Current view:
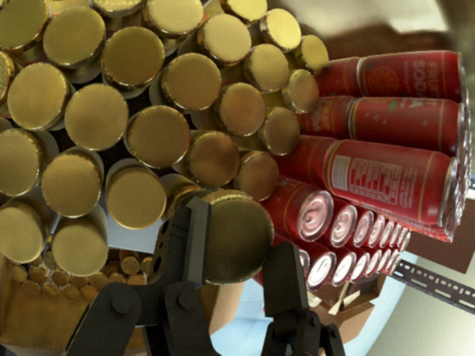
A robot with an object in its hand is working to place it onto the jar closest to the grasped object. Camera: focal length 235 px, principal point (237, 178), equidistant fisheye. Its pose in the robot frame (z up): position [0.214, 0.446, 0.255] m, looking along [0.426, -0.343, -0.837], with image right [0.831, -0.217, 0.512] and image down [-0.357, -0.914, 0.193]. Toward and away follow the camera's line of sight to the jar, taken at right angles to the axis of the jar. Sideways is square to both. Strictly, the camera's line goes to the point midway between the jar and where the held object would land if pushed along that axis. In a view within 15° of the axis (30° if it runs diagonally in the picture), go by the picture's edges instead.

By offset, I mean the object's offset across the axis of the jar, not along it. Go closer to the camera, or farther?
Farther.
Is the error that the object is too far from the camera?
No
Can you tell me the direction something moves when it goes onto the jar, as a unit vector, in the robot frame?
[0.00, 0.00, -1.00]
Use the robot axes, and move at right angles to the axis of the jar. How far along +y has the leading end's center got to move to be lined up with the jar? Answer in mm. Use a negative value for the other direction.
-24.5
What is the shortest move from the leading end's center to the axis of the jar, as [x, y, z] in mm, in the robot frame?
[11.4, -24.5, 0.0]
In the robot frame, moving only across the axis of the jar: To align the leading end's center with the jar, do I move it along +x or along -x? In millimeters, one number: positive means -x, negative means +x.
-11.4
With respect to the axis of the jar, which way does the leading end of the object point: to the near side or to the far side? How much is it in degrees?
6 degrees to the far side
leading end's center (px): (225, 236)
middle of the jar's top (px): (244, 254)
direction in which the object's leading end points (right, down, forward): [-0.43, -0.13, 0.89]
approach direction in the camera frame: [-0.51, -0.19, 0.84]
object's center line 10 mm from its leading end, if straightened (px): (234, 244)
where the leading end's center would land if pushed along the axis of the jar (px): (219, 231)
